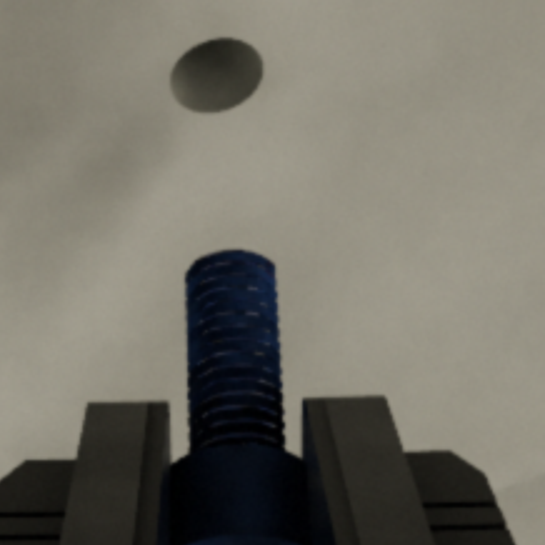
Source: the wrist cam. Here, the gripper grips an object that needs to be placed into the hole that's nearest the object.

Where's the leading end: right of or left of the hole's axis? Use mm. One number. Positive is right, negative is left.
-4.8

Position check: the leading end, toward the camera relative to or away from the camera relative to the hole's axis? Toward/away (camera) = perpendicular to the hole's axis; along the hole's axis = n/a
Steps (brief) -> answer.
Leading end at (230, 270), hole at (216, 77)
Gap along the axis ≈ 20.6 mm
Pushed straight in, it lands at (180, 122)
Its miss has a component of 31.0 px away from the camera
Scale that way ≈ 7.68 px/mm
Offset = 31.0 / 7.68 = 4.0 mm
=> away

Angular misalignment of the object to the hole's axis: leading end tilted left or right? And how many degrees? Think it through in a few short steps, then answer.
Leading end at (230, 270)
20 mm back along its center line: (236, 473)
If it were straight, that would be at (287, 441)
The difference has a component of 59.3 px left
At about 12.08 px/mm, that's 59.3 / 12.08 = 4.9 mm
Its back end leans asin(4.9 / 20) = 14° that way, so its leading end points right
=> 14 deg right

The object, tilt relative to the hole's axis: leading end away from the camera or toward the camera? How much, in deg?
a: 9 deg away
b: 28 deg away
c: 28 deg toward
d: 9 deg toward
d
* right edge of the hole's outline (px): (261, 61)
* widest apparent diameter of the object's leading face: 91 px
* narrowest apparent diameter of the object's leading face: 49 px
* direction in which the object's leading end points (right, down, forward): [-0.01, -0.81, 0.58]
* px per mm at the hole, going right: 10.4
